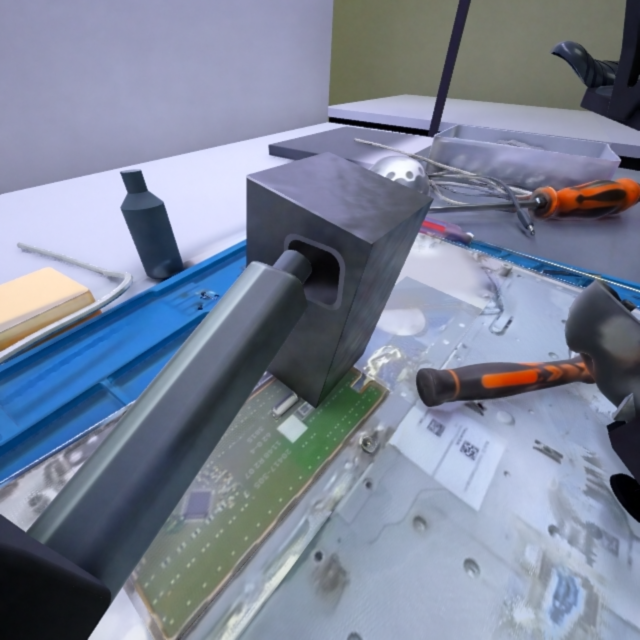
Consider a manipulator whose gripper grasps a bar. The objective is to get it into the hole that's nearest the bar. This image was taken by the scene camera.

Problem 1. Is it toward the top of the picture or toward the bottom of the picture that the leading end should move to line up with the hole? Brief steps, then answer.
Leading end at (298, 262), hole at (312, 273)
Gap along the axis ≈ 2.8 mm
Pushed straight in, it lands at (304, 258)
Its miss has a component of 17.1 px toward the top of the picture
Scale that way ≈ 3.4 px/mm
Offset = 17.1 / 3.4 = 5.0 mm
Final answer: down
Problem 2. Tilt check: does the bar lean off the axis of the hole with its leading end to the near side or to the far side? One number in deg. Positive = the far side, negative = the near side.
-9
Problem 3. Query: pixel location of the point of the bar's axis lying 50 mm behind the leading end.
(182, 417)
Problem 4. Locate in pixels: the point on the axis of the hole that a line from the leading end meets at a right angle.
(306, 277)
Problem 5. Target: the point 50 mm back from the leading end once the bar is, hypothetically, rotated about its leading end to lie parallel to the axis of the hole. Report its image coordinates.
(128, 365)
